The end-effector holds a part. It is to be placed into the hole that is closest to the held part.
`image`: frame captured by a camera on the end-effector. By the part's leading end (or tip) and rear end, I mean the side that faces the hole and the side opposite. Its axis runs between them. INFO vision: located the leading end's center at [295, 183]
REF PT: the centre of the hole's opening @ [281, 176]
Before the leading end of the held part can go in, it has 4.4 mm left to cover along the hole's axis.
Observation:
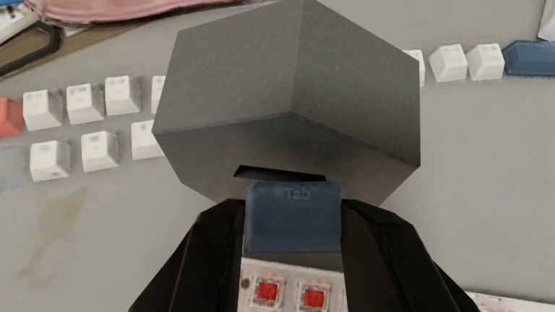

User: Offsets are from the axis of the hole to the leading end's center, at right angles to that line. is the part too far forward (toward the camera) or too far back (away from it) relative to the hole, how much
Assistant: too far forward, 9 mm
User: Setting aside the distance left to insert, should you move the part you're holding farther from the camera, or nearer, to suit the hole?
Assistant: Farther
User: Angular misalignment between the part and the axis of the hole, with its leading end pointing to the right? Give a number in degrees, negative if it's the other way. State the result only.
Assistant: -8
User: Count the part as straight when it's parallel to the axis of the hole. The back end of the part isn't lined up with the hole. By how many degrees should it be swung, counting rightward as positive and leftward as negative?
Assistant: -8°
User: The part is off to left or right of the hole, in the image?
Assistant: Right
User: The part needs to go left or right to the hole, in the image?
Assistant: Left
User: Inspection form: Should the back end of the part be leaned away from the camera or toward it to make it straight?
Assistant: The back end should be leaned 4° toward the camera.
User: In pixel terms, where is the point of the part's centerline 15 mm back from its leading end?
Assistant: [296, 239]
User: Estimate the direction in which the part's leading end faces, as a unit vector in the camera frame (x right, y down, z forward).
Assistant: [-0.01, -0.95, 0.32]
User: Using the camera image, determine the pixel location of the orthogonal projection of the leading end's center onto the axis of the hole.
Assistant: [279, 191]
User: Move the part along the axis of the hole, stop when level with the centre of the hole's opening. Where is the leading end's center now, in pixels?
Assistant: [297, 167]
